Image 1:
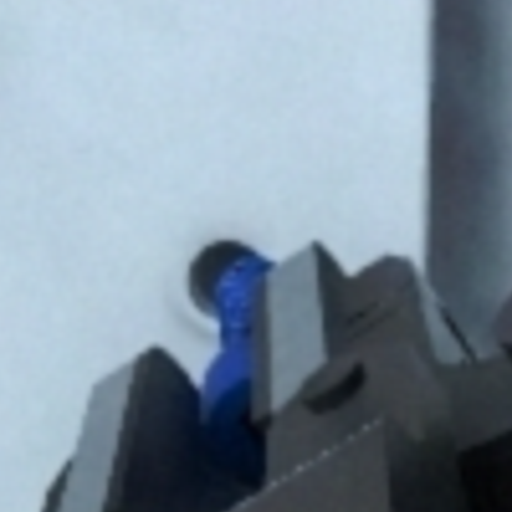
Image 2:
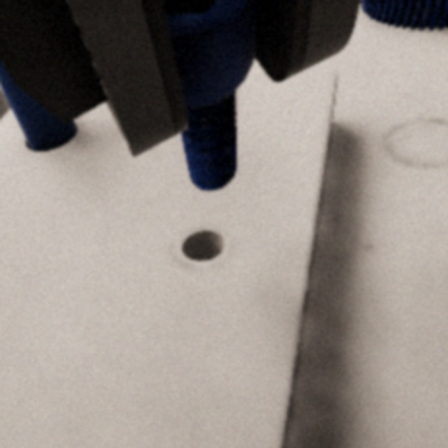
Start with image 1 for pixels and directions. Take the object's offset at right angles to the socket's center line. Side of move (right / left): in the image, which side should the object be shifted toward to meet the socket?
Left
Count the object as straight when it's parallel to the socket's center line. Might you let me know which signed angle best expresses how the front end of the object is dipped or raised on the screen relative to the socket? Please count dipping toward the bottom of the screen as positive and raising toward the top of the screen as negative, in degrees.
-22°
